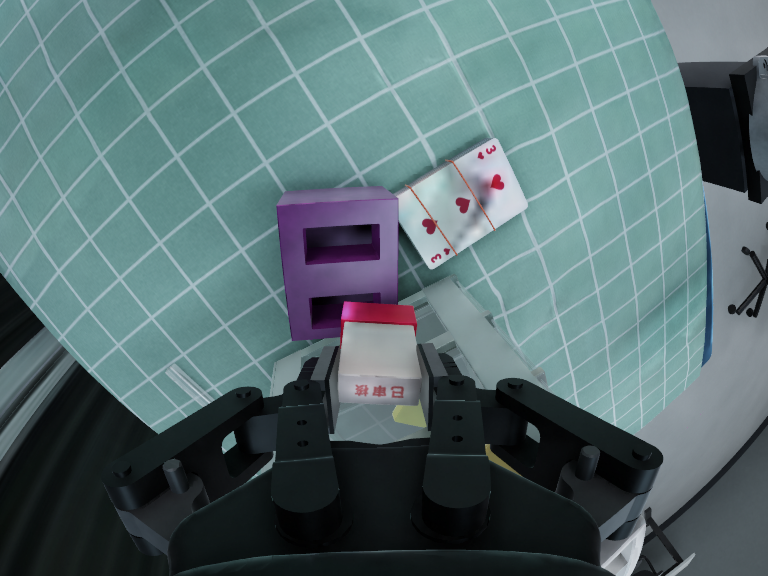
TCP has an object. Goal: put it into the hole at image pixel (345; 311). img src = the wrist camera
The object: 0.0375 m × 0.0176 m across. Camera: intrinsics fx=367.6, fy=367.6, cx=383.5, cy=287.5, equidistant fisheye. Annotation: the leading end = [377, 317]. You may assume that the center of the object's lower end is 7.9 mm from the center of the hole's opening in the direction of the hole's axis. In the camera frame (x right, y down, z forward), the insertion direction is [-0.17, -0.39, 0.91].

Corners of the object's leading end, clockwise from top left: [343, 301], [413, 305], [409, 333], [342, 329]
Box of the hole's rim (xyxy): [308, 292, 380, 329]
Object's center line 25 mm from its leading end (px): [378, 341]
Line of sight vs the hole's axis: 27°
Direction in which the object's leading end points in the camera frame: [-0.03, -0.39, 0.92]
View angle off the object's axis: 27°
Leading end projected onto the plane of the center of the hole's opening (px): [375, 311]
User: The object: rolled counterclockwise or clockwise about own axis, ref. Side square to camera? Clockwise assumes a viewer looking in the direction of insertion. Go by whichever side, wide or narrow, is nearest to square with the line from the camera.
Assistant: Clockwise
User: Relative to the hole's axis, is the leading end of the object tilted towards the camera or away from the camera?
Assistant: Away
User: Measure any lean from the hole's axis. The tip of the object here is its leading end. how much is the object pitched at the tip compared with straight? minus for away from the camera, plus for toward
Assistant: -2°
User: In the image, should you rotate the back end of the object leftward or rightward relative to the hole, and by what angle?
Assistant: Rightward, 8°
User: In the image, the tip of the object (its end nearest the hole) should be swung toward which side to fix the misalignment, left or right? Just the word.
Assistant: left
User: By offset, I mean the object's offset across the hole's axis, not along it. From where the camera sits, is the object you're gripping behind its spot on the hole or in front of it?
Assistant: Behind
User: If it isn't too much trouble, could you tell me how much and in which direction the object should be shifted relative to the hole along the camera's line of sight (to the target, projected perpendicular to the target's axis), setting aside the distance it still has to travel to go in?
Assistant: 4.7 mm toward the camera
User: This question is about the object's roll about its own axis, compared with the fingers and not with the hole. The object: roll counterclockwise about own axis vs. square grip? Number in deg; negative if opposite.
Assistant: -6
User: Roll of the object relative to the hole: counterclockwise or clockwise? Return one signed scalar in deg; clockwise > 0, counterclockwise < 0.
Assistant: 5
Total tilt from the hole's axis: 8°
